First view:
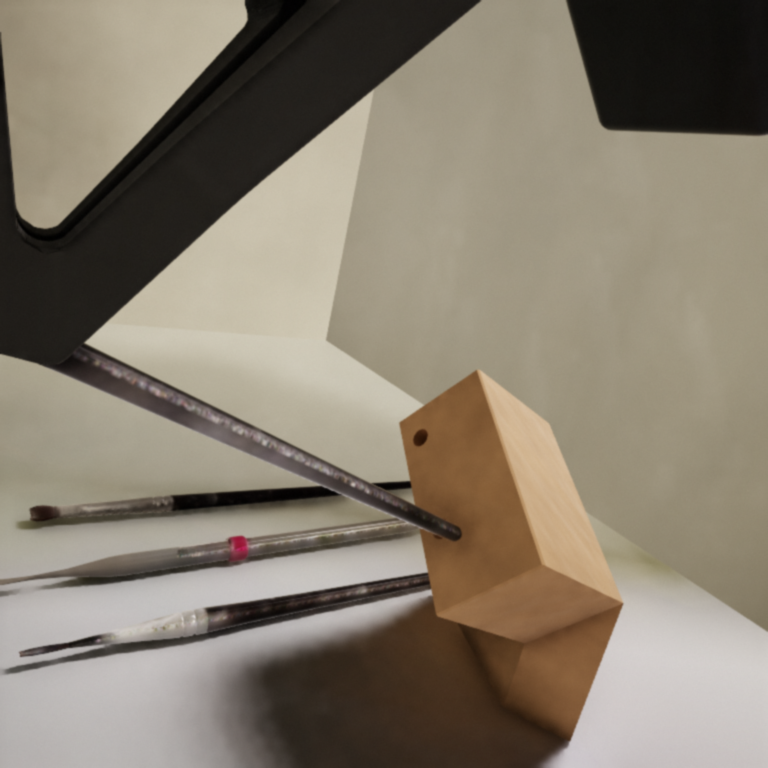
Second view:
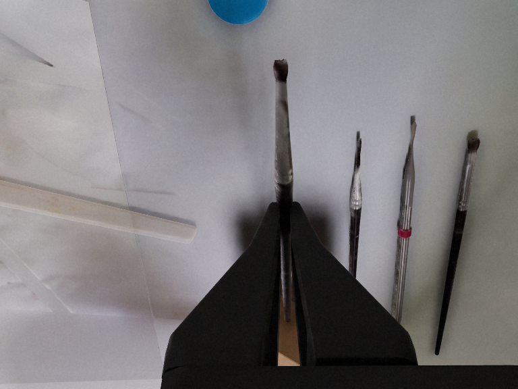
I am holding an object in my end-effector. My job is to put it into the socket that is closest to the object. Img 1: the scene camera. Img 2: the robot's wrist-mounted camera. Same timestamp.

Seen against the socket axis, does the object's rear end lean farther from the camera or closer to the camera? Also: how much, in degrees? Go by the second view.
closer, 0.4 degrees

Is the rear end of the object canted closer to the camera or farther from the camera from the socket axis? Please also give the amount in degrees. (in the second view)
closer, 0.4 degrees

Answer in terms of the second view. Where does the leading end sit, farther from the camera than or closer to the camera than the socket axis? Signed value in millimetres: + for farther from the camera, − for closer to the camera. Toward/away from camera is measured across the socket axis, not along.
-2.7

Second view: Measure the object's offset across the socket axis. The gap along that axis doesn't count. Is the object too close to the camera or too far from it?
Too close

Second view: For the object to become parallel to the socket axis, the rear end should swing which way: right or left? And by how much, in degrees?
right, 1.0 degrees
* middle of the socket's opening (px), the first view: (440, 528)
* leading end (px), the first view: (458, 535)
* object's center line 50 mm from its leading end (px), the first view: (298, 461)
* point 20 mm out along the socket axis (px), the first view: (385, 503)
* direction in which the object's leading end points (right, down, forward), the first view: [0.66, 0.43, 0.62]
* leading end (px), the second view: (287, 320)
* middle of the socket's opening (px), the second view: (299, 316)
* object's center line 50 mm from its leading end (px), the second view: (286, 279)
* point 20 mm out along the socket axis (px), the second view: (300, 302)
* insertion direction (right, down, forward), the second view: [0.04, 0.60, 0.80]
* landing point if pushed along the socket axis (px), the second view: (287, 320)
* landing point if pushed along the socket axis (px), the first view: (460, 536)
